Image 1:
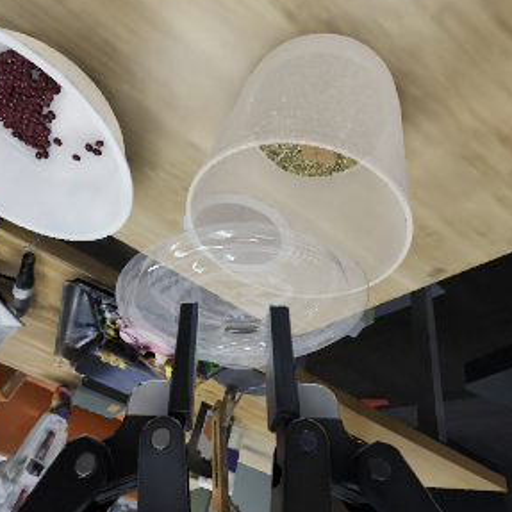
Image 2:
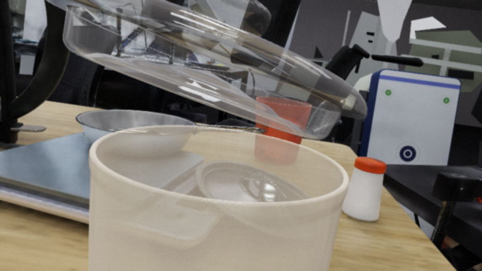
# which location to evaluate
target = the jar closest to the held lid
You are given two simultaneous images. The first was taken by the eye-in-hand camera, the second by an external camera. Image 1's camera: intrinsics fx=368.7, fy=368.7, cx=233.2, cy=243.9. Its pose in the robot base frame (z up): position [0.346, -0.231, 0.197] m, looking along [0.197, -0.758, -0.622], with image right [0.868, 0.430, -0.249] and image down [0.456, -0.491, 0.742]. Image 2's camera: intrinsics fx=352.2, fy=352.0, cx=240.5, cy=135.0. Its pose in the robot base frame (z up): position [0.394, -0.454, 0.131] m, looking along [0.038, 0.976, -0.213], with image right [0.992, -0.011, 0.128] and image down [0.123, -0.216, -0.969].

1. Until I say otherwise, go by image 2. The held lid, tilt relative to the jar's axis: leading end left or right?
Left

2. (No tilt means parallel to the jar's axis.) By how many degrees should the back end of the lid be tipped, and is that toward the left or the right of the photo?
13.1°, toward the left.

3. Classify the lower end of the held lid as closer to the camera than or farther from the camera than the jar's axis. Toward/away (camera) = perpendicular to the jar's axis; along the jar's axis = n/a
Closer

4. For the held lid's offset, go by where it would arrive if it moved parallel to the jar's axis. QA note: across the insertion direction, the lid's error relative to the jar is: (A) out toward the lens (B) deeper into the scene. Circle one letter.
A

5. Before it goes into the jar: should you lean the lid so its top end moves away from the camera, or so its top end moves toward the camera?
toward

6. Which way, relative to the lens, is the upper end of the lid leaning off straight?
Away from the lens
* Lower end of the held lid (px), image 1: (241, 284)
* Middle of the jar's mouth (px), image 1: (290, 234)
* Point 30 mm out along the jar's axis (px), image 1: (277, 297)
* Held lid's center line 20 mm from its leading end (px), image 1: (242, 331)
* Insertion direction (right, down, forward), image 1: [0.25, -0.74, 0.62]
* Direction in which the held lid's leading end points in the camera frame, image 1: [0.00, -0.77, 0.64]
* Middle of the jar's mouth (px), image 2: (223, 152)
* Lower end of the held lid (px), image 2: (200, 96)
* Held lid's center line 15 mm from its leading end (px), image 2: (217, 49)
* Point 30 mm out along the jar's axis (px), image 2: (233, 68)
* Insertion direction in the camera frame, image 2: [-0.13, 0.97, 0.21]
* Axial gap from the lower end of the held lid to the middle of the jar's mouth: 20.9 mm
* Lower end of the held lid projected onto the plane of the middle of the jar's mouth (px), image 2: (193, 163)
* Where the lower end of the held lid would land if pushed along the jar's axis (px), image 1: (253, 245)

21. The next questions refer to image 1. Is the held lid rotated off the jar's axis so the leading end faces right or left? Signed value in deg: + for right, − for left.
-14.2

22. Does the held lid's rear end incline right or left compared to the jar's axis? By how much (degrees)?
14.2 degrees right
